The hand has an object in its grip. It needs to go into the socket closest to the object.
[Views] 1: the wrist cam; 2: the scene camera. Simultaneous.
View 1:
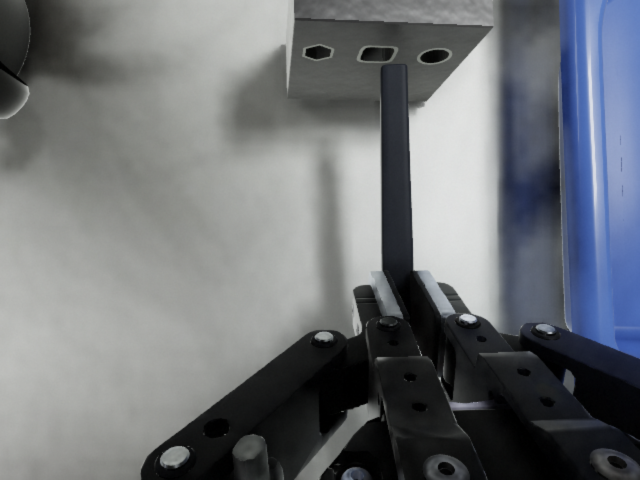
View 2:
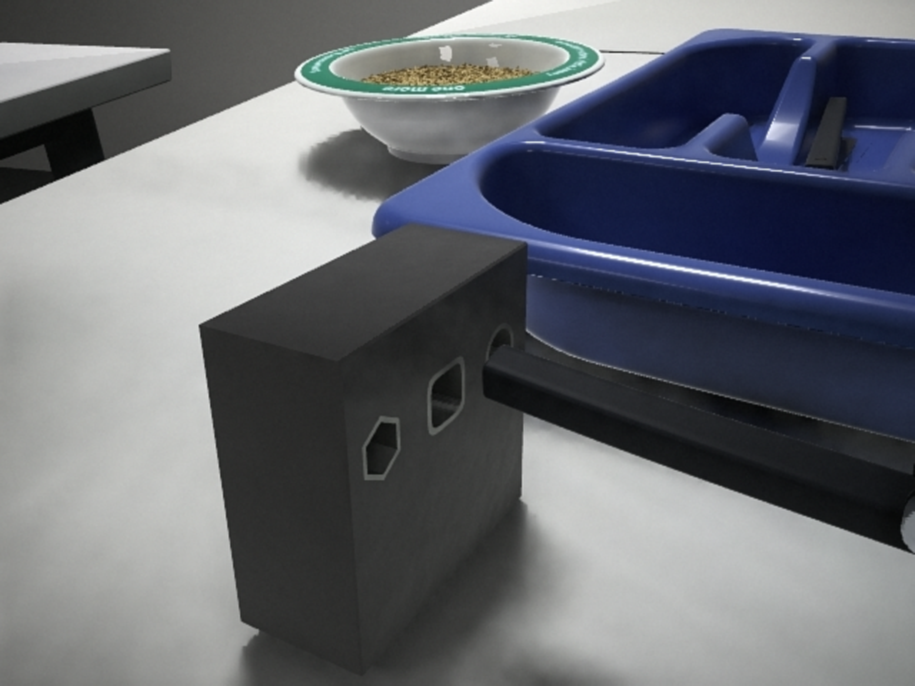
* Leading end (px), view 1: [393, 67]
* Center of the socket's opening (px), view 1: [377, 54]
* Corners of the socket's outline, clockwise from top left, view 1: [364, 47], [396, 48], [388, 61], [359, 60]
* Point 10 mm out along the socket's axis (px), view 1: [377, 80]
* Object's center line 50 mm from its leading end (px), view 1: [396, 202]
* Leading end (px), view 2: [491, 370]
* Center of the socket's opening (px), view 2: [446, 395]
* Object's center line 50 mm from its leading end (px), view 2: [747, 453]
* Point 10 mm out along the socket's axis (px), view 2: [491, 407]
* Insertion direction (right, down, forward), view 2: [-0.87, -0.20, 0.46]
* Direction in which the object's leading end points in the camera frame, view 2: [-0.87, -0.27, 0.41]
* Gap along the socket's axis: 7.6 mm
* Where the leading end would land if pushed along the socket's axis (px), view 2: [458, 362]
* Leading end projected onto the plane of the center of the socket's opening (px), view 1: [392, 47]
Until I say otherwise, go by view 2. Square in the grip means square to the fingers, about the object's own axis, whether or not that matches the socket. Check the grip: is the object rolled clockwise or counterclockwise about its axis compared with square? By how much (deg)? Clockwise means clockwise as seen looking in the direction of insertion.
Counterclockwise, 4°
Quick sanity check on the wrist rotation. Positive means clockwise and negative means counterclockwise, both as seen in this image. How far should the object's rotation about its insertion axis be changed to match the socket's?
9°
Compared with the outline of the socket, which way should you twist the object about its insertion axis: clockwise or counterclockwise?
Twist it clockwise.
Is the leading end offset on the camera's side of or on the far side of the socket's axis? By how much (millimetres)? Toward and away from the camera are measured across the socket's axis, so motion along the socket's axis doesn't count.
Far side, 1.2 mm
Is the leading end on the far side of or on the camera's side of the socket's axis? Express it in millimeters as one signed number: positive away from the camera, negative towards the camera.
1.2
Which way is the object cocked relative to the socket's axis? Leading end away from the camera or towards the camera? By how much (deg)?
Towards, 3°
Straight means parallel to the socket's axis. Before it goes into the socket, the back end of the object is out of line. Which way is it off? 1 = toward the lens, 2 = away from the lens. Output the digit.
2
